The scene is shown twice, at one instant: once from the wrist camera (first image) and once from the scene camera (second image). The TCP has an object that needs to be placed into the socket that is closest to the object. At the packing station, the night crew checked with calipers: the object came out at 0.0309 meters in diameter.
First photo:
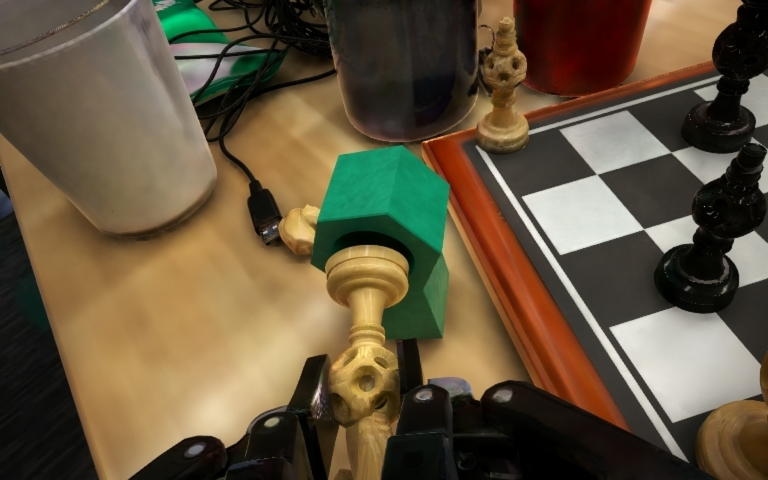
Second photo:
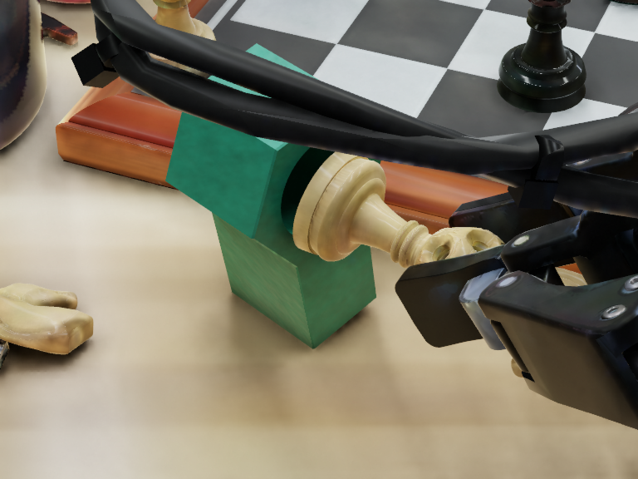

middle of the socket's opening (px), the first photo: (372, 259)
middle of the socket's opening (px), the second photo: (323, 185)
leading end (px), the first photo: (367, 268)
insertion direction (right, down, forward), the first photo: [0.16, -0.75, 0.64]

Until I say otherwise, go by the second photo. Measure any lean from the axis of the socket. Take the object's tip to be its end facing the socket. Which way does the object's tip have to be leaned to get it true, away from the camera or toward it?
Away

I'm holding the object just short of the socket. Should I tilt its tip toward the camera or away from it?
Away from the camera.
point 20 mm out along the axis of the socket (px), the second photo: (375, 218)
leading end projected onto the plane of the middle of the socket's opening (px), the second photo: (318, 192)

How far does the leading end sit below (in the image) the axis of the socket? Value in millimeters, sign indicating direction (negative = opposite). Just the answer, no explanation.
3
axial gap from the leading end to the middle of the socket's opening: 3 mm
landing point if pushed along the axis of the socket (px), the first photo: (368, 262)
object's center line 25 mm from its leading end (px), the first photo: (368, 330)
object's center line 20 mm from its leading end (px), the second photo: (387, 231)
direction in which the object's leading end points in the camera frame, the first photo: [-0.03, -0.81, 0.58]
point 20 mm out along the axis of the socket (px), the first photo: (362, 304)
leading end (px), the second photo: (326, 198)
